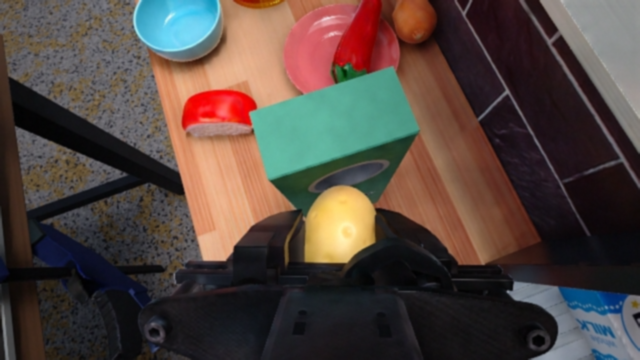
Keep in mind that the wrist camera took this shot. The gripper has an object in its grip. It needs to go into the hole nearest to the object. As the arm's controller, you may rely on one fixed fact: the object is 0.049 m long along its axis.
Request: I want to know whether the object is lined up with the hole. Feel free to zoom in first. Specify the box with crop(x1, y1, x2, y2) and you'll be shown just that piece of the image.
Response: crop(270, 120, 430, 280)
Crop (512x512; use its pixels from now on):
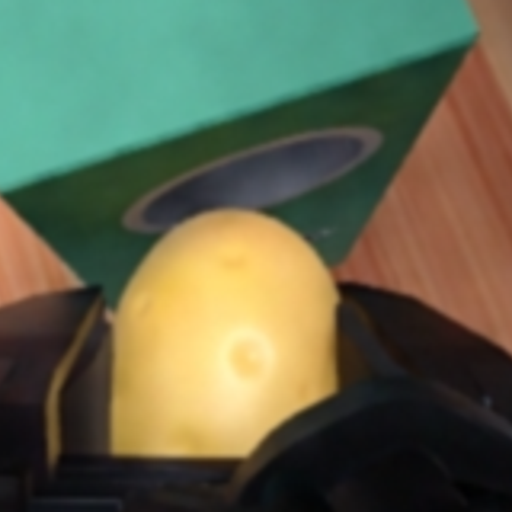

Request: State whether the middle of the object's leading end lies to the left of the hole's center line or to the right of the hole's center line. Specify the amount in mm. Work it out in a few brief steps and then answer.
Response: Leading end at (237, 211), hole at (252, 183)
Gap along the axis ≈ 3.0 mm
Pushed straight in, it lands at (230, 191)
Its miss has a component of 23.5 px to the left
Scale that way ≈ 7.29 px/mm
Offset = 23.5 / 7.29 = 3.2 mm
Answer: 3.2 mm left

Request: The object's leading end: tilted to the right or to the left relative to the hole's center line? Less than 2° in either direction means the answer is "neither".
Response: Right
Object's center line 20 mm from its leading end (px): (228, 358)
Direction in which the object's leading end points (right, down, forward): [0.08, -0.97, 0.24]
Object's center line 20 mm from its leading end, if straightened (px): (285, 351)
